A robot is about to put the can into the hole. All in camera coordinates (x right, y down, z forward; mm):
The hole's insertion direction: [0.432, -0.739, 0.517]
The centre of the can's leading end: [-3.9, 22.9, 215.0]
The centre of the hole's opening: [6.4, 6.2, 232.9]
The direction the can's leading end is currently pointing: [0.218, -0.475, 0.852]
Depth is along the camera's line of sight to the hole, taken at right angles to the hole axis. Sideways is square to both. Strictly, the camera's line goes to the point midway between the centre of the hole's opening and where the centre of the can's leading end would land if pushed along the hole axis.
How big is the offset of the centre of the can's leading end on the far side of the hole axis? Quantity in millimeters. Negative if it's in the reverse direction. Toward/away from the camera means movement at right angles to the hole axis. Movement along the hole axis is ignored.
-5.2
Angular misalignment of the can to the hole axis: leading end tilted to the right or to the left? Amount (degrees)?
Left, 4°
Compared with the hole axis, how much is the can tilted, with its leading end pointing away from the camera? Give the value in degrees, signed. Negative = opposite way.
27
